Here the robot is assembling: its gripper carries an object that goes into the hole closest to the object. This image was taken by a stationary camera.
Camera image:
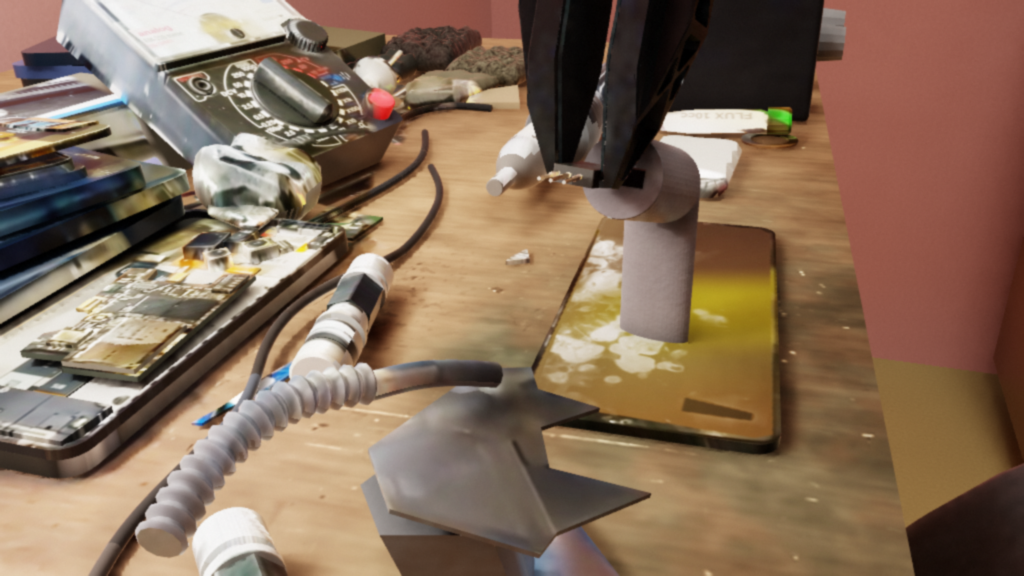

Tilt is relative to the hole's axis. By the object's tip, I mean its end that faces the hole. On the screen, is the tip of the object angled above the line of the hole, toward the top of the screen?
Yes
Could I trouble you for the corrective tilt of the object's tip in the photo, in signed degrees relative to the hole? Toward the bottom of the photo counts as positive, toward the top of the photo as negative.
+6.5°
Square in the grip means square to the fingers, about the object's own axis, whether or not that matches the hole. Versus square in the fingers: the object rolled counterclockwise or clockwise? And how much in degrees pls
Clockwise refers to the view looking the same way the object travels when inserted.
0.8 deg clockwise
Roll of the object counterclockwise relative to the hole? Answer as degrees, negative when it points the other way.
-1.5
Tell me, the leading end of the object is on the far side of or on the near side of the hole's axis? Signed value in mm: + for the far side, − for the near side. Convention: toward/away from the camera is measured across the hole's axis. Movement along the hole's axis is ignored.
3.5
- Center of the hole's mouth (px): (621, 175)
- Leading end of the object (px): (601, 173)
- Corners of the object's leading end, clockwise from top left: (582, 161), (624, 168), (621, 185), (579, 177)
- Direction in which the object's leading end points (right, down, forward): [0.46, -0.15, 0.88]
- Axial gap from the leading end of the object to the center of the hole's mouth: 5.1 mm
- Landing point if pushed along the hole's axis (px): (608, 174)
